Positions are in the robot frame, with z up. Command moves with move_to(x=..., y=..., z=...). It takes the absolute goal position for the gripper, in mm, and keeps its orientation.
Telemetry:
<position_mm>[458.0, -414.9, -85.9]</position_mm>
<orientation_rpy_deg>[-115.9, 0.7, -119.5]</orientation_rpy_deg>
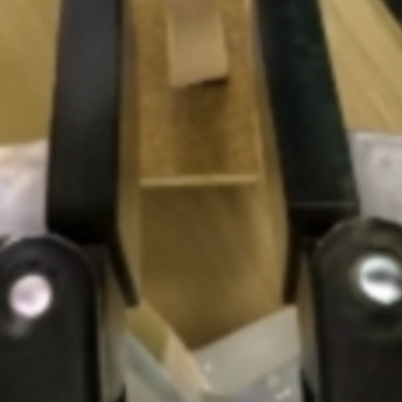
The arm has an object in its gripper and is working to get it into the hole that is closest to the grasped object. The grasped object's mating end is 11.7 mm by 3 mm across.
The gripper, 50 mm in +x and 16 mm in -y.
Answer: move_to(x=508.0, y=-430.9, z=-85.9)
